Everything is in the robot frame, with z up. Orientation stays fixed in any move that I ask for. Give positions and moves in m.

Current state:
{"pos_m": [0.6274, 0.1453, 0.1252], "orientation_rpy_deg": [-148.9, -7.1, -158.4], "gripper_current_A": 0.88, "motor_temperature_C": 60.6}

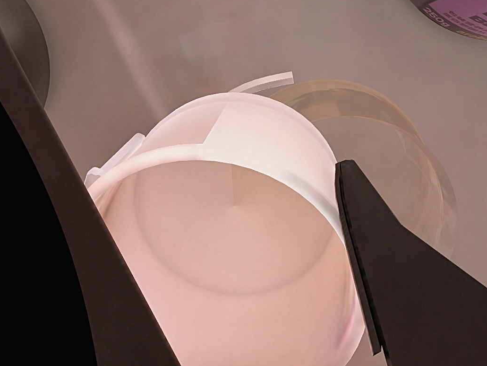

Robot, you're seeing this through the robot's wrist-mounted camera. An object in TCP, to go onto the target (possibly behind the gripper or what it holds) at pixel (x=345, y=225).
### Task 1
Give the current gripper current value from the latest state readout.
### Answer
0.88 A
